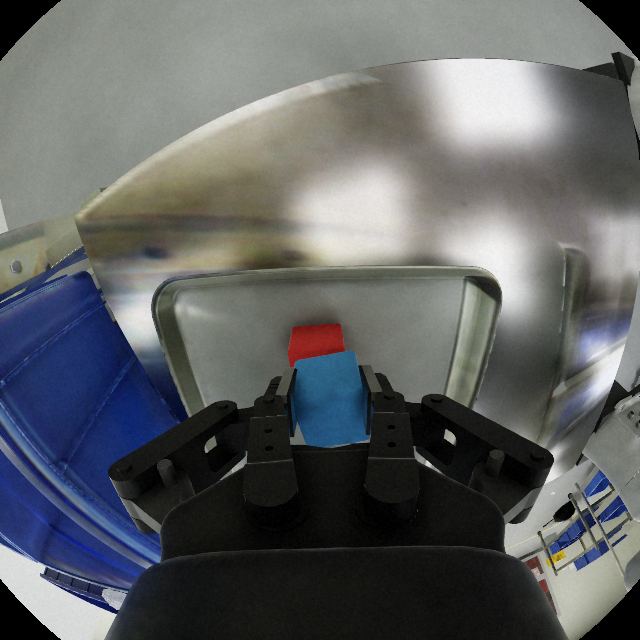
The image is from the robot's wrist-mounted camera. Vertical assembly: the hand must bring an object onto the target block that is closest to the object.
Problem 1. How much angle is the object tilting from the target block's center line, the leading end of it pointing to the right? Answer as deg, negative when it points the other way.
0

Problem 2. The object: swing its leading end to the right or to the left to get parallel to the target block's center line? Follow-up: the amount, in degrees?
0 degrees

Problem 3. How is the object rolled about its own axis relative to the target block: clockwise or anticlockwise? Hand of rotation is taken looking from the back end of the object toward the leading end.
anticlockwise

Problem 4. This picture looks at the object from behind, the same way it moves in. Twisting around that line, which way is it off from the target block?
Counterclockwise.

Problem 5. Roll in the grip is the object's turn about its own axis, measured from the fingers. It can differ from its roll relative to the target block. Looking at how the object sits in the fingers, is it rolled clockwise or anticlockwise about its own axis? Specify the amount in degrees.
anticlockwise, 10 degrees

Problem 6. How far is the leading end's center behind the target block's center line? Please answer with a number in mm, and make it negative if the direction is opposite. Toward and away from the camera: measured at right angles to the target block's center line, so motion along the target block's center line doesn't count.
-8

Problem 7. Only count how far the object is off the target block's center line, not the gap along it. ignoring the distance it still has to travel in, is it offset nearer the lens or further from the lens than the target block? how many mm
nearer the lens, 8 mm
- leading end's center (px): [330, 380]
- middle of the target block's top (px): [318, 376]
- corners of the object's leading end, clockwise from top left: [294, 359], [354, 348], [363, 399], [310, 408]
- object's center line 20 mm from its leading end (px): [331, 402]
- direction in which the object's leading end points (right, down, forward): [0.01, -0.41, 0.91]
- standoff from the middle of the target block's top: 16 mm
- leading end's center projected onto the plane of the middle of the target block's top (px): [329, 365]
